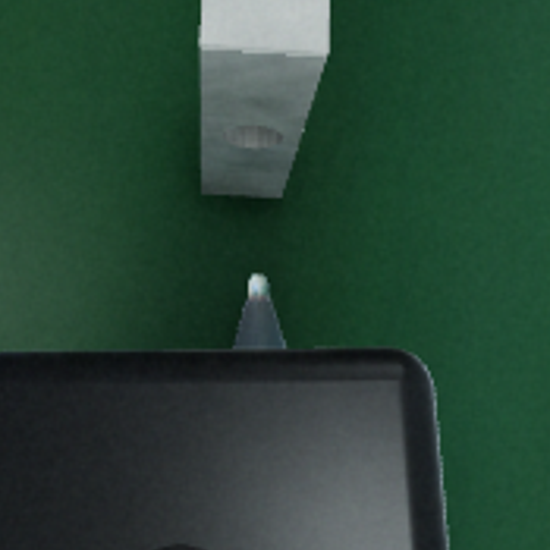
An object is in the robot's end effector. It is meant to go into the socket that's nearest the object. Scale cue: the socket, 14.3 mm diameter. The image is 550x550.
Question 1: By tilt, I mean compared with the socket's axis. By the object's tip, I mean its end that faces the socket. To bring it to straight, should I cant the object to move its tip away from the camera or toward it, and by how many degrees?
Tip away from the camera, 9°
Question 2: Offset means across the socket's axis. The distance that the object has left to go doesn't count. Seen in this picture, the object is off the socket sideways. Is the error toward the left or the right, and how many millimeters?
Toward the right, 2.3 mm
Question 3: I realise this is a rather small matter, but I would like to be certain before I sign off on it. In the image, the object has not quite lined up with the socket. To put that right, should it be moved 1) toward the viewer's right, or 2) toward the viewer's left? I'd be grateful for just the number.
2
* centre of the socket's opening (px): [253, 137]
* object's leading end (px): [258, 275]
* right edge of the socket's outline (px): [283, 138]
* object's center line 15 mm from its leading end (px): [259, 343]
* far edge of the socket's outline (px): [252, 148]
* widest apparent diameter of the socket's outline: 61 px
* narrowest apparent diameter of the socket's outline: 22 px
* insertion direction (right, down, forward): [0.02, -0.95, 0.30]
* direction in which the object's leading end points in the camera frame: [-0.02, -0.99, 0.15]
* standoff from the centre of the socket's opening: 33.2 mm
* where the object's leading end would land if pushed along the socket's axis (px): [262, 136]
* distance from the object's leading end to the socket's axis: 2.3 mm
